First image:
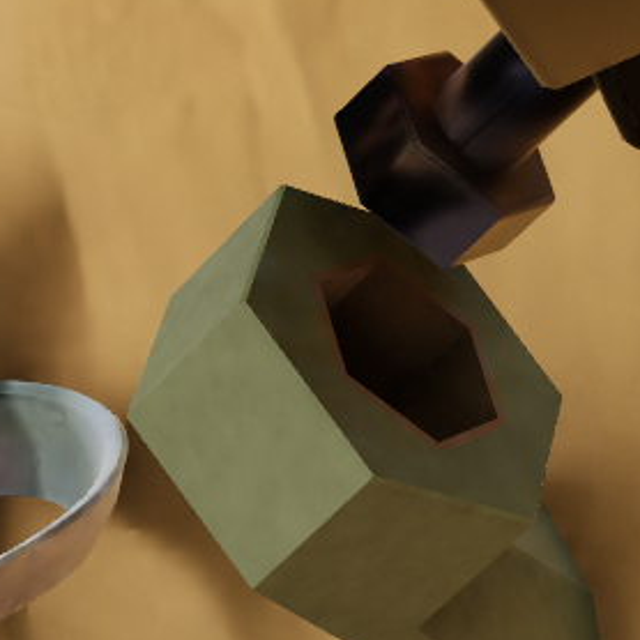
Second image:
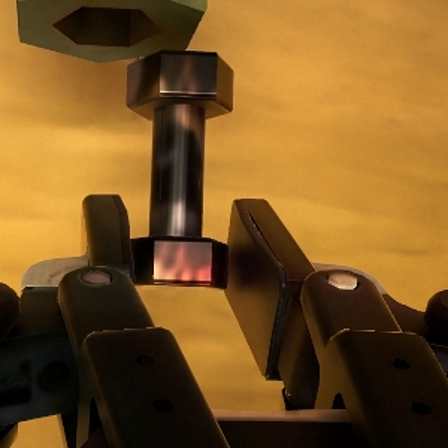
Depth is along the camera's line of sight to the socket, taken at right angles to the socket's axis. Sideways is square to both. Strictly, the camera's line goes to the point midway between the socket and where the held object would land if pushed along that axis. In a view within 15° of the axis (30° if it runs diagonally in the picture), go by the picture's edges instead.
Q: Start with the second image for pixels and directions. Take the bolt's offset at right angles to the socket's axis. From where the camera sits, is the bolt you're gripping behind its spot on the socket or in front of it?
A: Behind

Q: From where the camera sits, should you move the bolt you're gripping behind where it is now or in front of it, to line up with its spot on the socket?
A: In front

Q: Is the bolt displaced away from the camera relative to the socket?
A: Yes

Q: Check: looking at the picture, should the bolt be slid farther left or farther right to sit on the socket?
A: Farther left

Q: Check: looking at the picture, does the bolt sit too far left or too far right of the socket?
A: Too far right

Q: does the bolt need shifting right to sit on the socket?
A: no
